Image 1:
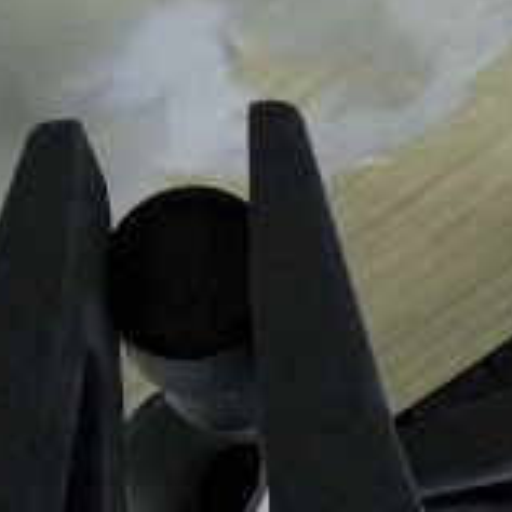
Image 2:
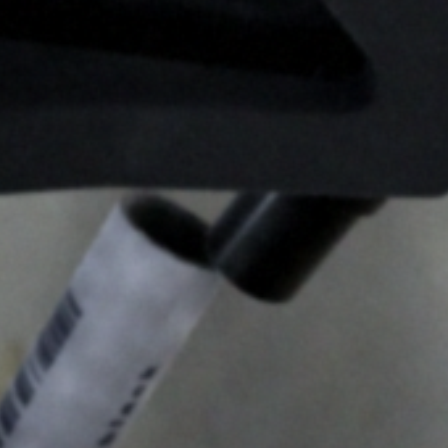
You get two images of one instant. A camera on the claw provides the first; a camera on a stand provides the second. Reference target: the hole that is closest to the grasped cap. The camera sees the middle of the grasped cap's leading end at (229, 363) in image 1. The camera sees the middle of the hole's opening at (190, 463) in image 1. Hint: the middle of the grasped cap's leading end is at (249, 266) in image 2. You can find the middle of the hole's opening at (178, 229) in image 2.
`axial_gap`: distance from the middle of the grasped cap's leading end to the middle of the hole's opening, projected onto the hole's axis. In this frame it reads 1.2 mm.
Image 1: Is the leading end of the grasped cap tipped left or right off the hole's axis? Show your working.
Leading end at (229, 363)
20 mm back along its center line: (195, 285)
If it were straight, that would be at (158, 296)
The difference has a component of 36.6 px right
At about 12.85 px/mm, that's 36.6 / 12.85 = 2.8 mm
Its tail end leans asin(2.8 / 20) = 8° that way, so its leading end points left
Answer: left
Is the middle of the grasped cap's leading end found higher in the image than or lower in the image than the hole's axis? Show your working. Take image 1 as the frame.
Leading end at (229, 363), hole at (190, 463)
Gap along the axis ≈ 1.2 mm
Pushed straight in, it lands at (233, 367)
Its miss has a component of 94.0 px up in the image
Scale that way ≈ 12.01 px/mm
Offset = 94.0 / 12.01 = 7.8 mm
Answer: higher
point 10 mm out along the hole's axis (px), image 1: (154, 438)
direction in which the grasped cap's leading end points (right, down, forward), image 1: [0.11, 0.51, 0.85]
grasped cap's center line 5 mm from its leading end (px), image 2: (275, 233)
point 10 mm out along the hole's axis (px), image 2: (224, 154)
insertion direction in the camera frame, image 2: [-0.52, 0.81, 0.28]
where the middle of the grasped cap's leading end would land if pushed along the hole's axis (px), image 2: (244, 274)
